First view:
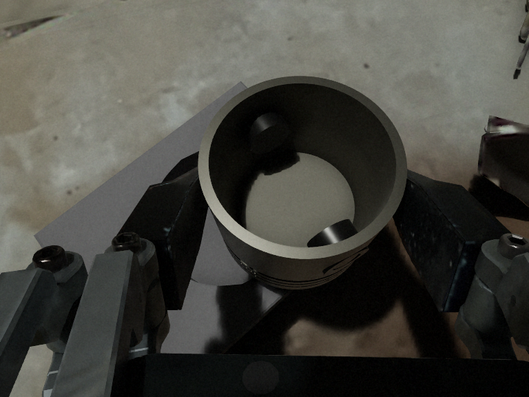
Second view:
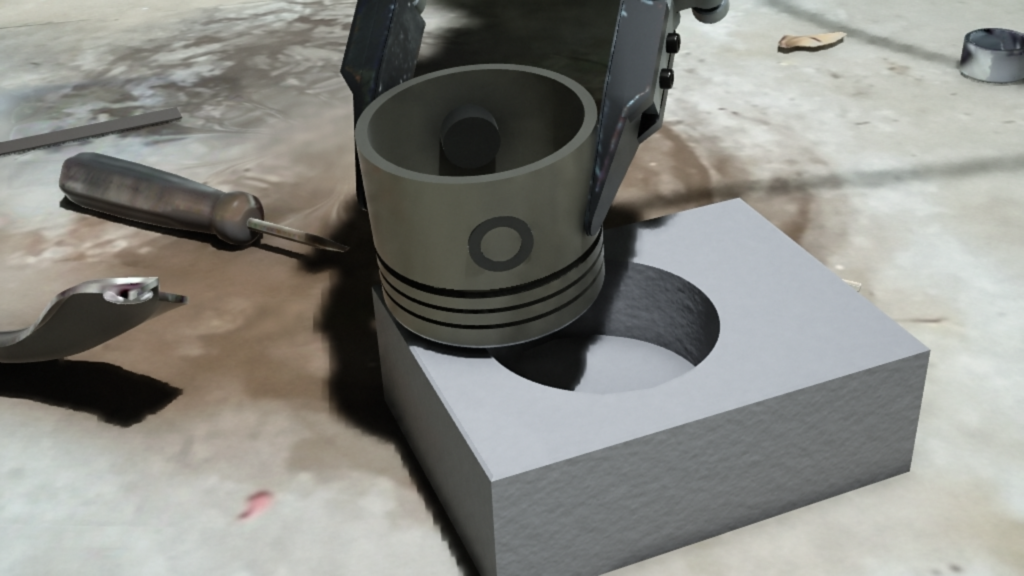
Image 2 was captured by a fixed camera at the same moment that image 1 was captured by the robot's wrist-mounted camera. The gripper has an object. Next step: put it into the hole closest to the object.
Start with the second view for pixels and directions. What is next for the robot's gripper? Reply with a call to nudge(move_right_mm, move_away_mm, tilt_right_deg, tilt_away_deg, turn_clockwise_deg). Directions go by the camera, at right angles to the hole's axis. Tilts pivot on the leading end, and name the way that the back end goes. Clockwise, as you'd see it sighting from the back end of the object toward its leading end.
nudge(28.2, -13.5, 3, 5, 0)
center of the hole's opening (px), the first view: [222, 211]
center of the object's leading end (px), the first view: [292, 216]
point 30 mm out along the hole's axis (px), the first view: [210, 188]
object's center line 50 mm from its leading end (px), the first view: [301, 156]
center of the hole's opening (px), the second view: [598, 320]
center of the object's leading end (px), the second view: [493, 278]
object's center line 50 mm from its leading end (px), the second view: [475, 119]
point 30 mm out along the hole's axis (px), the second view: [598, 222]
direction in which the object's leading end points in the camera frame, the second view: [0.08, 0.80, 0.59]
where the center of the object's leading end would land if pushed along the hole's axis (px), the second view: [494, 296]
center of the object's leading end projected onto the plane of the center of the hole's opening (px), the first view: [292, 219]
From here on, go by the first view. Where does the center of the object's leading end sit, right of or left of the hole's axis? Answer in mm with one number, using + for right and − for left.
29.4
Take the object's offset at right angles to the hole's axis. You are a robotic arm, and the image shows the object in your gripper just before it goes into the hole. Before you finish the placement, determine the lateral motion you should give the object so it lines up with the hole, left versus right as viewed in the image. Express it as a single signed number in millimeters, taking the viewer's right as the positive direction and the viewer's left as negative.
-29.4 mm
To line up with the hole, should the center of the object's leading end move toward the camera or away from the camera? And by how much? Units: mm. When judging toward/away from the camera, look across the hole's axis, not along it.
away, 10.8 mm
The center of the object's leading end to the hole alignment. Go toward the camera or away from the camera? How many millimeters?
away, 10.8 mm
